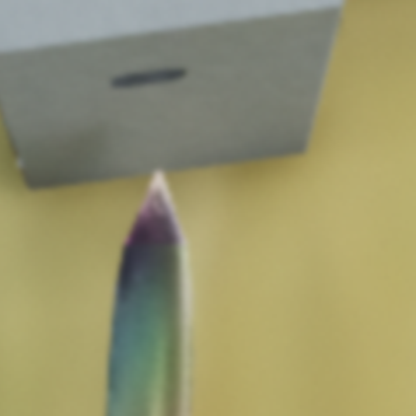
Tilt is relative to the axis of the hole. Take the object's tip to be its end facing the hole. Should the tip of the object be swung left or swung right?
It should be swung left.
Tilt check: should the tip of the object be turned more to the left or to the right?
left
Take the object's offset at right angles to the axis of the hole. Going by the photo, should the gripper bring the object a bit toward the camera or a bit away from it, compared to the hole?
A bit away from the camera, 4 mm.
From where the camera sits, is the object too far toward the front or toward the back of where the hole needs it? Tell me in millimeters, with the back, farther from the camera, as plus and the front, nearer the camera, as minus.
-4 mm
